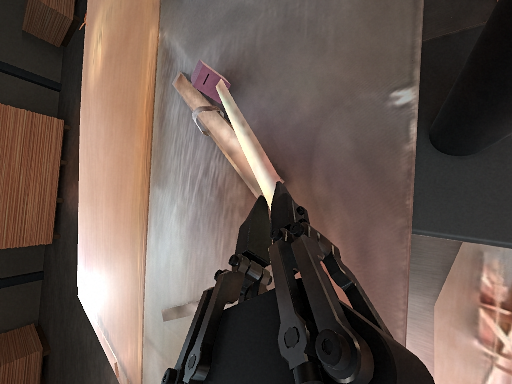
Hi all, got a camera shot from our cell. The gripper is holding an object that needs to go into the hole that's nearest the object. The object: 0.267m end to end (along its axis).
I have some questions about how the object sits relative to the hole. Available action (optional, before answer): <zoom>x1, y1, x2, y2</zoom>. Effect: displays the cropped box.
<zoom>160, 30, 260, 130</zoom>
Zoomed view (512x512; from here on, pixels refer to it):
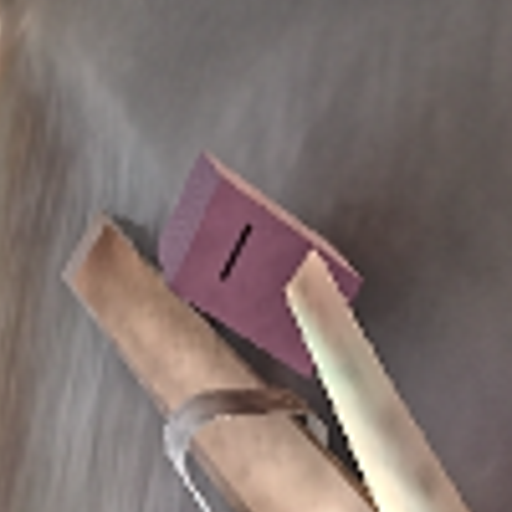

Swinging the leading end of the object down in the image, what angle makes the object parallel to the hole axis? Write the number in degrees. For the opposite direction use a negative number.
+19.0

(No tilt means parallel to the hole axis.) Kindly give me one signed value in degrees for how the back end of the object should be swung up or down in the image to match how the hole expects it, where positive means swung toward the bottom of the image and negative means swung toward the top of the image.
-19.0°
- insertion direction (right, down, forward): [-0.31, -0.63, 0.71]

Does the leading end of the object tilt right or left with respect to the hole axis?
left

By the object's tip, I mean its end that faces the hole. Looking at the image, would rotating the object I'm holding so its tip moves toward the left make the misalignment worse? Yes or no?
Yes
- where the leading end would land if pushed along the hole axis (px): (284, 249)
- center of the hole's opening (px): (235, 252)
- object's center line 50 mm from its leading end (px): (366, 403)
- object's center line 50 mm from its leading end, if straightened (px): (341, 324)

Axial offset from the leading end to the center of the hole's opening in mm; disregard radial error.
Can't tell exactly when looking along the axis: roughly 0 to 27 mm. A side view would settle it.
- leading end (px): (299, 269)
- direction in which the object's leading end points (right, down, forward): [-0.37, -0.82, 0.44]
